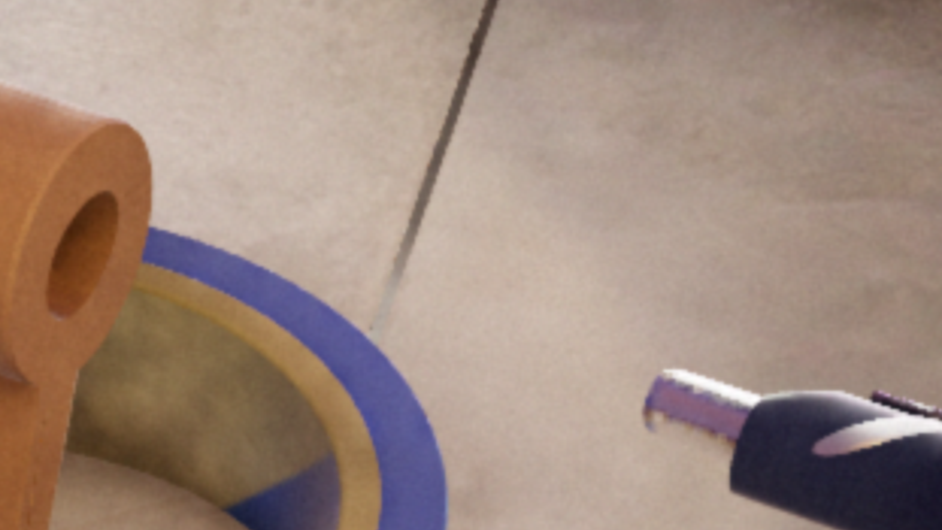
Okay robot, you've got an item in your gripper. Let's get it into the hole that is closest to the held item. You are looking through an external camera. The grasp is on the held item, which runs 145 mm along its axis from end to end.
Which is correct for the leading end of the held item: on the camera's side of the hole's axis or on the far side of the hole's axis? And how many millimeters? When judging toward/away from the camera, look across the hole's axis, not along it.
Far side, 3 mm

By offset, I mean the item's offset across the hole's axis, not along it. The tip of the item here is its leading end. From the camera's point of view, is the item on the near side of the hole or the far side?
The far side.

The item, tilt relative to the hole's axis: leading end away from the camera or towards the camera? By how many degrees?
Towards, 1°

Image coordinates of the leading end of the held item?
[651, 397]

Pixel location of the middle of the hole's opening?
[82, 254]

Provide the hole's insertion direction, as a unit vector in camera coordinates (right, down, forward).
[-0.85, -0.30, 0.44]

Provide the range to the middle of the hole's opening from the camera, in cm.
41.8 cm

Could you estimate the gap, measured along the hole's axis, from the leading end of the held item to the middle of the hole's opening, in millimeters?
56 mm

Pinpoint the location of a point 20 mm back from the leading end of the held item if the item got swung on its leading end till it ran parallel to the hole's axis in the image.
[862, 469]

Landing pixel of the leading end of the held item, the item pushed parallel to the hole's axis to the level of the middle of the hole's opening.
[110, 212]

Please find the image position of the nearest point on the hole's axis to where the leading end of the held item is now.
[625, 443]
